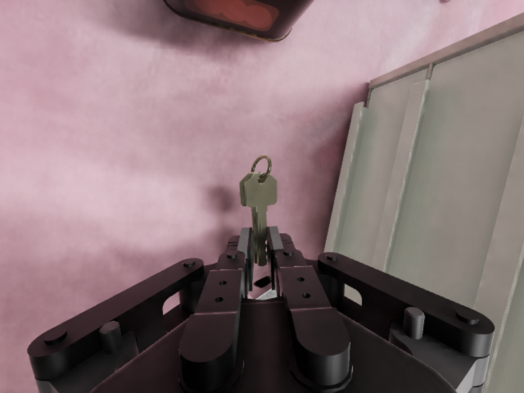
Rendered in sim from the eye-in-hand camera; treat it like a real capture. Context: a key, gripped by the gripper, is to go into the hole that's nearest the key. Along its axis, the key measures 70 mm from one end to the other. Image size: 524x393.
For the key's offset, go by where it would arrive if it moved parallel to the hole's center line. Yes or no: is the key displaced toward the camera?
No

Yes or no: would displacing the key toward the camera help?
Yes

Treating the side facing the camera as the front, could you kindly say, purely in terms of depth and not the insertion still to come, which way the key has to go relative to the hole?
Toward the front

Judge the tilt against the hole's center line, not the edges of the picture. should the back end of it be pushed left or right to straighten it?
left

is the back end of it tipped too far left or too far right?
right

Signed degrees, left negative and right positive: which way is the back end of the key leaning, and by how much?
+20°
